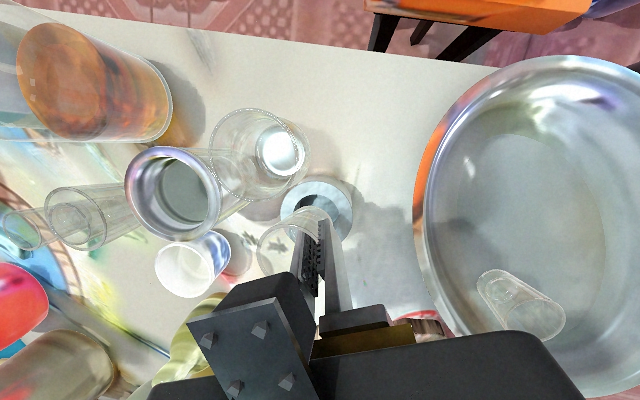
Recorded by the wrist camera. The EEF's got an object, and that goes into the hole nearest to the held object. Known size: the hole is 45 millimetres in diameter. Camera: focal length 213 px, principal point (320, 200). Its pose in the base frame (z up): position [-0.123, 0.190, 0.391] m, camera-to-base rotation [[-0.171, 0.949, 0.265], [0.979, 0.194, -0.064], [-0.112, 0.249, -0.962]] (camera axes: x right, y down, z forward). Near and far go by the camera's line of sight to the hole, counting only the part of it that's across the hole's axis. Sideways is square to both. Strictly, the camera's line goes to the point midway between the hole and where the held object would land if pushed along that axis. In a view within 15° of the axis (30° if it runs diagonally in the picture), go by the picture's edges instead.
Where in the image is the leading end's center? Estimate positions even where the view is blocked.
(312, 225)
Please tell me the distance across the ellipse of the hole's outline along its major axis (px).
47 px
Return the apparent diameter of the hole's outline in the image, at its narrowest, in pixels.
44 px
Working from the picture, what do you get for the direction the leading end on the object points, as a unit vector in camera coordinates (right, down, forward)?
[0.21, -0.27, 0.94]
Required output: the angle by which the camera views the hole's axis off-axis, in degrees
21°
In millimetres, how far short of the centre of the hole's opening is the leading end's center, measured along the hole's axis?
Unclear from this far: about 0 to 21 mm. A closer look would help.
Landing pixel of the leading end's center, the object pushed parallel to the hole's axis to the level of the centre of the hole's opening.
(314, 219)
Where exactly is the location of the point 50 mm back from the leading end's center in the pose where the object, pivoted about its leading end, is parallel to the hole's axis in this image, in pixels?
(300, 253)
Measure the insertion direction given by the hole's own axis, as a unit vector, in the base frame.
[0.00, 0.00, -1.00]
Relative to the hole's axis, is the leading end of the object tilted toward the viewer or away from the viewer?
Toward
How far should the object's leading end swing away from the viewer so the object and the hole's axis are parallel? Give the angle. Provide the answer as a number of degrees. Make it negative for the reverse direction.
4
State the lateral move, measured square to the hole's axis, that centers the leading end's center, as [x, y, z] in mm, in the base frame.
[-2.2, 0.7, 0.0]
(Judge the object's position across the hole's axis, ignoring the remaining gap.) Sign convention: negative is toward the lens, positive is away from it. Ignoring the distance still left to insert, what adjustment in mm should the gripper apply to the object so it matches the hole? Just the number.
-2.3
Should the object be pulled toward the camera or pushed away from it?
pulled
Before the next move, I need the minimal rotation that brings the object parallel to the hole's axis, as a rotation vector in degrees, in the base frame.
[-5, -3, 0]
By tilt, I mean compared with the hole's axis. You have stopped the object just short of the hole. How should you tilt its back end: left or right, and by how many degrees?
Right, 5°
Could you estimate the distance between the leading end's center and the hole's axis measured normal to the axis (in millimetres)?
2.4 mm
